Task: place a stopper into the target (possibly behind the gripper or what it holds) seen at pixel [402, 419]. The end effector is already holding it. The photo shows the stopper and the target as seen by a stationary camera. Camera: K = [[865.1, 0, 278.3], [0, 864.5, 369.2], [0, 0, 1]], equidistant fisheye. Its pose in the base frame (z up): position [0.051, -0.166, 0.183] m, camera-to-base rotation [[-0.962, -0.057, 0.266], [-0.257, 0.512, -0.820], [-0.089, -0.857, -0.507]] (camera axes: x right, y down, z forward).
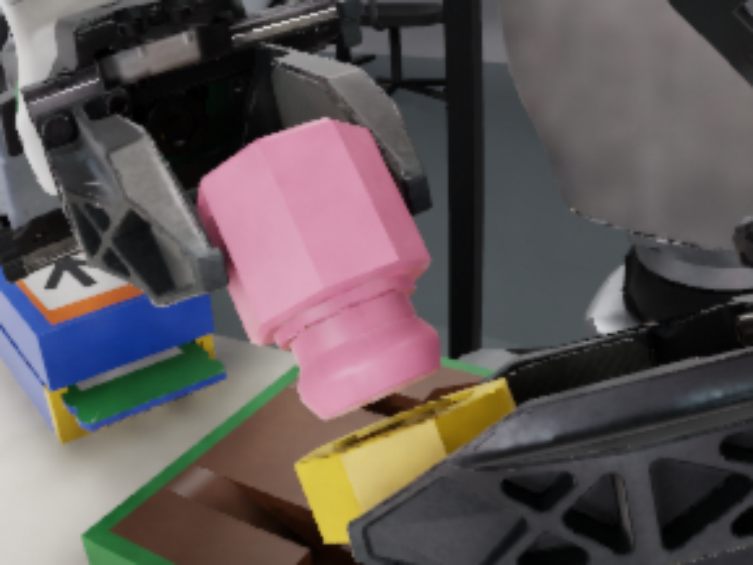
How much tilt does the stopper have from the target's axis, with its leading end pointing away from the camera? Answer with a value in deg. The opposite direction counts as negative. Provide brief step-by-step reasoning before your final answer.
Leading end at (382, 395)
30 mm back along its center line: (299, 210)
If it were straight, that would be at (305, 203)
The difference has a component of 3.3 px further from the camera
At about 1.33 px/mm, that's 3.3 / 1.33 = 2.5 mm
Its tail end leans asin(2.5 / 30) = 5° that way, so its leading end points nearer to the camera
Answer: -5
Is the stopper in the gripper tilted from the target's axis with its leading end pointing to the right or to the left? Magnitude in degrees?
3° right
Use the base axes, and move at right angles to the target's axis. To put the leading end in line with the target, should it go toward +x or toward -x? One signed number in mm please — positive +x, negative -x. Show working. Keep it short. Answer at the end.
Move to the right ≈ 1.5 mm, along [-0.90, -0.34, 0.28]
Move further from the camera ≈ 15.0 mm, along [0.16, -0.85, -0.51]
x: 1.5 × -0.9 + 15.0 × 0.16 = 1.0 mm
Answer: 1.0
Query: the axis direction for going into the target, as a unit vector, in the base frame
[-0.41, 0.41, -0.81]
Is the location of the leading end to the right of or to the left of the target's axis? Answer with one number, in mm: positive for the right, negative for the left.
-1.5
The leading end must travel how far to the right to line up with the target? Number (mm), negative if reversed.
1.5
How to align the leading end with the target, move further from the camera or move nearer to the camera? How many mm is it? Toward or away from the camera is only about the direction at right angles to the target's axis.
Hard to tell from this view: probably between 8.0 mm further and 32.0 mm further. A closer look or another angle would help.
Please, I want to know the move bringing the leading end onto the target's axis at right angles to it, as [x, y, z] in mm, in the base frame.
[1.0, -13.2, -7.2]
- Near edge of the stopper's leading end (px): (380, 392)
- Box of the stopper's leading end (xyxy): [318, 366, 444, 422]
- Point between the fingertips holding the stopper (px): (320, 231)
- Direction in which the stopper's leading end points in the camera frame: [0.39, 0.91, -0.12]
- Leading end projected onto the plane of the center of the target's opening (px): (395, 430)
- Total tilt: 5°
